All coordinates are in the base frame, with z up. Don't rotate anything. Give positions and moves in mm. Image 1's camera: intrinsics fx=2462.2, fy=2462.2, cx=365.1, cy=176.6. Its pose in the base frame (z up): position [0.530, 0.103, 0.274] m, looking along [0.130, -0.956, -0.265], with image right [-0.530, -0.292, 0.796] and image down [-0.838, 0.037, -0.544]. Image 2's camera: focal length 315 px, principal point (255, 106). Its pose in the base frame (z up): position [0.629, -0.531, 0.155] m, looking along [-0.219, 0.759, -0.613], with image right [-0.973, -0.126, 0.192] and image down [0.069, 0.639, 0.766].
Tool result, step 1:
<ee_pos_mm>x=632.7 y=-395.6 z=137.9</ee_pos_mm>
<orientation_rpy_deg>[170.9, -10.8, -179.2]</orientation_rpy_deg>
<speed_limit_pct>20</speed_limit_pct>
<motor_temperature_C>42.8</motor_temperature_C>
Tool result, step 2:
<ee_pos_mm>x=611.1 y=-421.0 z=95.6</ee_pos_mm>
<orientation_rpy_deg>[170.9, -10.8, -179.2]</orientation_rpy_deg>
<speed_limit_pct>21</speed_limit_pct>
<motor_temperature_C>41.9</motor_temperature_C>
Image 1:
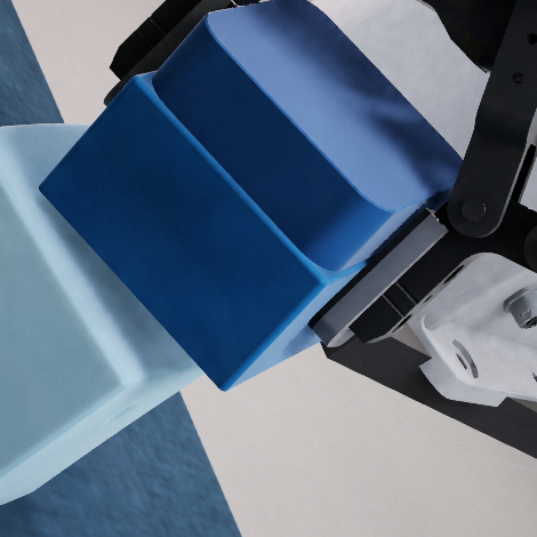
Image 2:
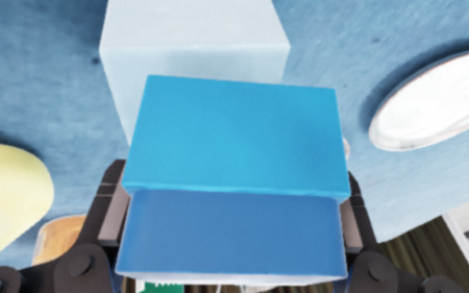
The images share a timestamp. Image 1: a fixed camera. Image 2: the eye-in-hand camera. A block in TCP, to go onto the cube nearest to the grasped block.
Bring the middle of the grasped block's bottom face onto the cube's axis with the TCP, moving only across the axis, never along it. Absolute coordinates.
x=625.3 y=-417.0 z=95.6
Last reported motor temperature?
41.9 C
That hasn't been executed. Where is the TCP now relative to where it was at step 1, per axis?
x=-21.6 y=-25.4 z=-42.3
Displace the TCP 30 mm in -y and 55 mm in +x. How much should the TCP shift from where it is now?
x=55.0 y=-30.0 z=0.0
